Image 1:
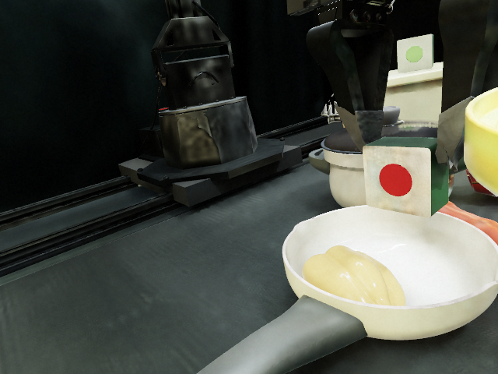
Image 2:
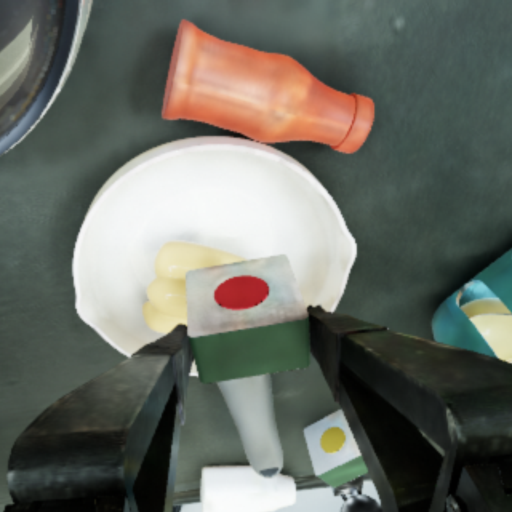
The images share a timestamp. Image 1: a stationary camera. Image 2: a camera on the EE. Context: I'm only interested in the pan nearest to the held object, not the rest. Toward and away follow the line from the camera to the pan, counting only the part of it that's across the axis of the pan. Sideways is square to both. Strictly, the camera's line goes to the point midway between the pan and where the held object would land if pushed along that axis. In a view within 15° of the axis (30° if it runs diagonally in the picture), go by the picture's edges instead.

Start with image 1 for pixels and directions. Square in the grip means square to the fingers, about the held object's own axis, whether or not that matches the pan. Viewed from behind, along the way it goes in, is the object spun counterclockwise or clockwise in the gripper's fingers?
counterclockwise

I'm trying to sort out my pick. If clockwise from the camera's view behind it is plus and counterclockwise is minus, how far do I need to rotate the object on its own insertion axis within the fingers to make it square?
4°

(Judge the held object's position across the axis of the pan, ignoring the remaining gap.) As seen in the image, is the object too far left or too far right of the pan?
Too far right

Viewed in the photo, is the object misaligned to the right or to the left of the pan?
Right
